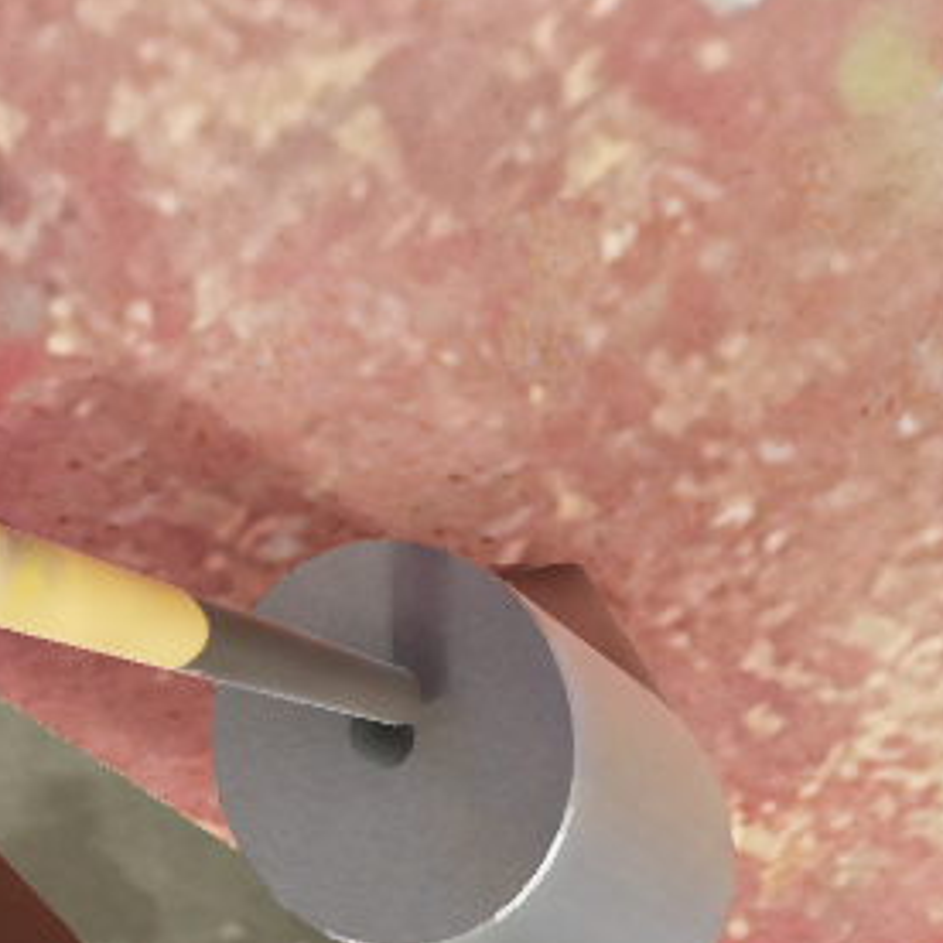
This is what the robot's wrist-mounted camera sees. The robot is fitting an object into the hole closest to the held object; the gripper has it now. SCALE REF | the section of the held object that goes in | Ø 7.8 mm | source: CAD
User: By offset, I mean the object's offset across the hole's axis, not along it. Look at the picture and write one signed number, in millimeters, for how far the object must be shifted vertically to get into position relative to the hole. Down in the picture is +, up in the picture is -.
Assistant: +4.9 mm
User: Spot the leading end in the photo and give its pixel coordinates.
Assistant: [403, 698]
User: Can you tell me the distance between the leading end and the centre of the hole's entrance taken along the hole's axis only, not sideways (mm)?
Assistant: 4.4 mm
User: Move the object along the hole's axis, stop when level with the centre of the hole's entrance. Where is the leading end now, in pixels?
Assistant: [418, 707]
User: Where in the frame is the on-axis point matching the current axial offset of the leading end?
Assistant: [366, 723]
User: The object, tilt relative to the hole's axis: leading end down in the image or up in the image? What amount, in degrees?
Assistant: up, 7 deg
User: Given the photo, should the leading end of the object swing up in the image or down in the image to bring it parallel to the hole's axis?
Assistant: down
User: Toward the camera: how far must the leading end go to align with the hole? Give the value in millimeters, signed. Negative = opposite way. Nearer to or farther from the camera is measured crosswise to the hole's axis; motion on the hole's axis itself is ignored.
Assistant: -2.9
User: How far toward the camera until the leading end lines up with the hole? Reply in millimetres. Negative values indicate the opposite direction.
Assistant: -2.9
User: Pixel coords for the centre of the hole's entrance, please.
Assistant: [381, 731]
